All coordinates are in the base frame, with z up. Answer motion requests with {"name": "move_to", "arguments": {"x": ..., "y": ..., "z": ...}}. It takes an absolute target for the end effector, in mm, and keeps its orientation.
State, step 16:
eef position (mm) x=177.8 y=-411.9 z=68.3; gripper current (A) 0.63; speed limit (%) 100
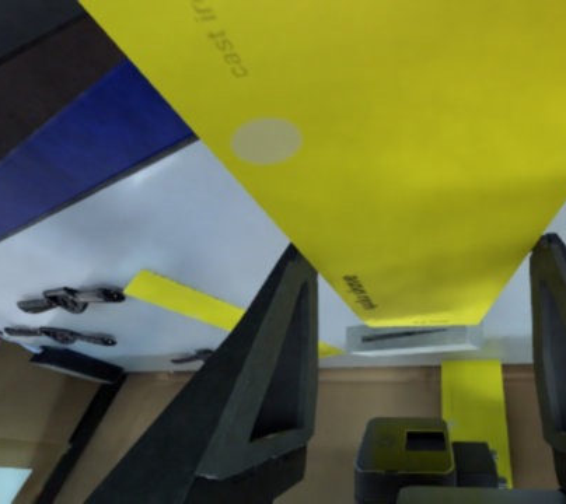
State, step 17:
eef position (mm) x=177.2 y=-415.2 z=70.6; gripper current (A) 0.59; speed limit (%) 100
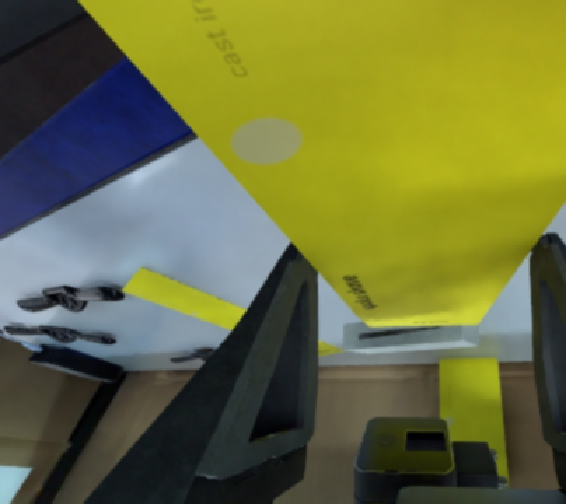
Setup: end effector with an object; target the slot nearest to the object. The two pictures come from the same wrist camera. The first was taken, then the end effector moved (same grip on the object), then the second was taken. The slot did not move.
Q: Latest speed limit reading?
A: 100%
